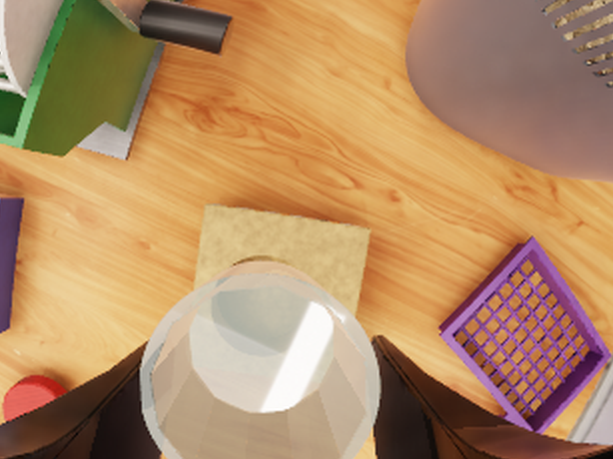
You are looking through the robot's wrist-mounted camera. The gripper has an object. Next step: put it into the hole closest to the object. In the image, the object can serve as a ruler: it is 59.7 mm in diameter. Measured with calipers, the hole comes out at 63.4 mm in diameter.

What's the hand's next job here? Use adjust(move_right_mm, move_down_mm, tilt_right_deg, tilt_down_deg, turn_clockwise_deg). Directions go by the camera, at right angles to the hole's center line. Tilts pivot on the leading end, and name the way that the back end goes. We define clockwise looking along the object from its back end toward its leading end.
adjust(0.5, 11.5, 1, 4, 0)
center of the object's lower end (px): [261, 339]
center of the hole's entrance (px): [262, 307]
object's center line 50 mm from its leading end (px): [260, 377]
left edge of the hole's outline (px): [210, 307]
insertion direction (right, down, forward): [-0.06, -0.16, 0.99]
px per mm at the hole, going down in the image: 1.6
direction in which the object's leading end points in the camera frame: [-0.04, -0.09, 1.00]
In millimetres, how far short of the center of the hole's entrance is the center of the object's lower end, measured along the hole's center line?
Unclear from nearly end-on: probably 84 to 113 mm. A look from the side would settle it.
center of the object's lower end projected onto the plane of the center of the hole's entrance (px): [261, 288]
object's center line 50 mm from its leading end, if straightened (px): [262, 390]
